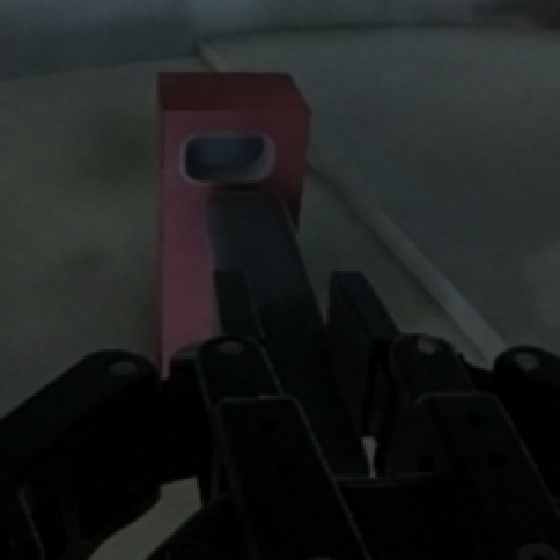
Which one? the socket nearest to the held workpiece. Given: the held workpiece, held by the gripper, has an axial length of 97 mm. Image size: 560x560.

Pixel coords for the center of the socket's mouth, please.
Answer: (227, 158)
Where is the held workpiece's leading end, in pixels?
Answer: (240, 204)
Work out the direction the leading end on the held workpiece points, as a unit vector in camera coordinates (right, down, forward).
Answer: [-0.11, -0.75, 0.65]
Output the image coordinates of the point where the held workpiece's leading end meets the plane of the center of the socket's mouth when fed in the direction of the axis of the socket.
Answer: (239, 199)
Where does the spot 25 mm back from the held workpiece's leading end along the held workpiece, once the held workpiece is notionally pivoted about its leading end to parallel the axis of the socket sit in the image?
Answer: (254, 250)
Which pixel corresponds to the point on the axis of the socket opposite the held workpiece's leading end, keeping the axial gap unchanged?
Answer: (228, 162)
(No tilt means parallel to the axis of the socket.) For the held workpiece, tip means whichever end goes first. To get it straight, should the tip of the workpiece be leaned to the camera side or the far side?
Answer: Lean it 10° to the far side.
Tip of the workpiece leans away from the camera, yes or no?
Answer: No
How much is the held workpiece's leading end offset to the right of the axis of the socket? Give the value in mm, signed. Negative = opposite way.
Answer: 0
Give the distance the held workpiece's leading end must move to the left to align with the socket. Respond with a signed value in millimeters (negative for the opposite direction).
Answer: 0
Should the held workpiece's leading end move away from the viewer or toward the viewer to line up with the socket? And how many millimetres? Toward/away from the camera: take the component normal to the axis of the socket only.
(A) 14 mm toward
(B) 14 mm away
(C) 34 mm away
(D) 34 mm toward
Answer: A
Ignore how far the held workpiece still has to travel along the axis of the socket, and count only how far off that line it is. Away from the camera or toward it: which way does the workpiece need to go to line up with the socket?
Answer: toward
